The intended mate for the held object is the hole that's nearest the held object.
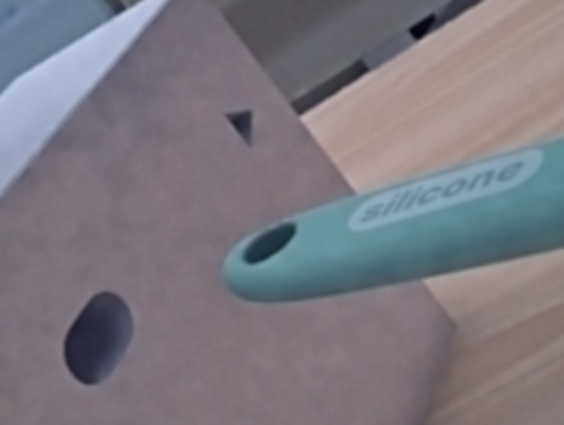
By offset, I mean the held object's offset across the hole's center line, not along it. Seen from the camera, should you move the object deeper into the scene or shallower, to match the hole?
Deeper

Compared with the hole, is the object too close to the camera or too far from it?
Too close

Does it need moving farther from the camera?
Yes.

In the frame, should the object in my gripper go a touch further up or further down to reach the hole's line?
down

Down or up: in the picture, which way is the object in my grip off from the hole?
up

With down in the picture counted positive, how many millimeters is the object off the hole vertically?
-1.8 mm

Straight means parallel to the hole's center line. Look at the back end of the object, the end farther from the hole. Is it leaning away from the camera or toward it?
Away

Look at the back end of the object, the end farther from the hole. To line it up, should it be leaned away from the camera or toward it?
Toward it

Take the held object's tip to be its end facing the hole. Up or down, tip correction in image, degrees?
Down 6°

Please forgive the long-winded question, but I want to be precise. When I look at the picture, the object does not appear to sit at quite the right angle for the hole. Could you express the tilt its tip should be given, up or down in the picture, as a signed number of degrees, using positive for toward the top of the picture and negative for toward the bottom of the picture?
-6°

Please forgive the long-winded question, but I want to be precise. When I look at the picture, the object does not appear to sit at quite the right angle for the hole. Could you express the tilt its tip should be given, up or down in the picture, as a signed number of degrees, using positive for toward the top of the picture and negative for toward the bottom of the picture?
-6°
